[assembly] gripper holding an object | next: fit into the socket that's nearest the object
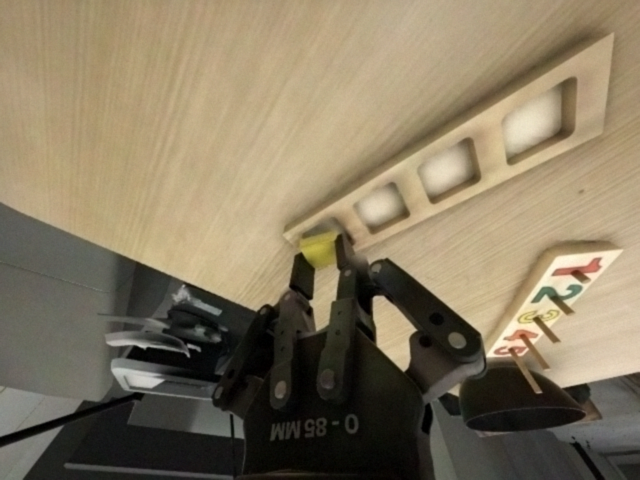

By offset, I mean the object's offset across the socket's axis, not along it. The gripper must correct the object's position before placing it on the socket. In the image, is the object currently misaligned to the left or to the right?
To the left
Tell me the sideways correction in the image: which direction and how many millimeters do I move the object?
Right, 4.3 mm
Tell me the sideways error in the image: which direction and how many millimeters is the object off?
Left, 4.3 mm
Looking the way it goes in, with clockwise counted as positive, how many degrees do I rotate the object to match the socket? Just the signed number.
-17
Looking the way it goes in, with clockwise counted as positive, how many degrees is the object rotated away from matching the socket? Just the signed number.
+17
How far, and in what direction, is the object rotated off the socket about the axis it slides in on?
17 degrees clockwise
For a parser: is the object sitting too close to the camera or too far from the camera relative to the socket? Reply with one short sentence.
It is too far from the camera.
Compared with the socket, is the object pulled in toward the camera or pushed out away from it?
Pushed out
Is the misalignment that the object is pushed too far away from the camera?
Yes
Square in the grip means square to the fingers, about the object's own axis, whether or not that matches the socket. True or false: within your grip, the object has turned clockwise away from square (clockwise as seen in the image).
True
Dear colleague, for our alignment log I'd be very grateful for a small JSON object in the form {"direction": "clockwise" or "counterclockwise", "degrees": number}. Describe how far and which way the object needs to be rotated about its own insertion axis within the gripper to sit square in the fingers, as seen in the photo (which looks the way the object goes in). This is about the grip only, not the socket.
{"direction": "counterclockwise", "degrees": 14}
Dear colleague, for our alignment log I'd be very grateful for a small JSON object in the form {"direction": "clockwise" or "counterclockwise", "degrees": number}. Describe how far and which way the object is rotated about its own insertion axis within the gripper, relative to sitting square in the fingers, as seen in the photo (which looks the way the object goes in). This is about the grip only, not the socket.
{"direction": "clockwise", "degrees": 14}
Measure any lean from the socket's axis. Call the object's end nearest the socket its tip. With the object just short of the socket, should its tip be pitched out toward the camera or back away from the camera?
Back away from the camera
